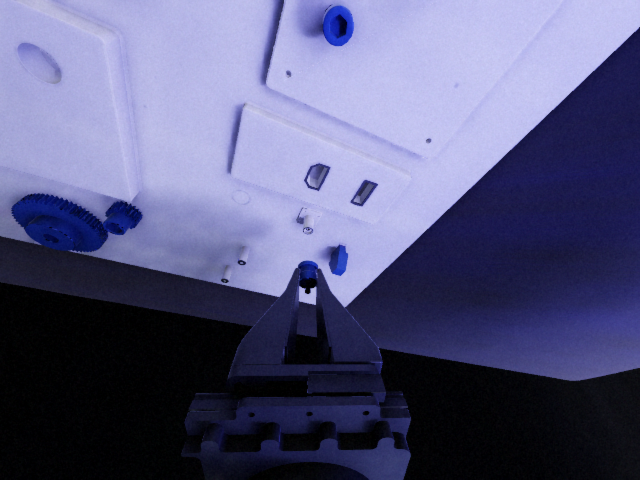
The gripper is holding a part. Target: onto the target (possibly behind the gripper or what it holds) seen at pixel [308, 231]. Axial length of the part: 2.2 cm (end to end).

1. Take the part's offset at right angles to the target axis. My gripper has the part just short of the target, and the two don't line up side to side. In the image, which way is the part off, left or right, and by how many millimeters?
Right, 2 mm
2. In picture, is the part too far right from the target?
Yes
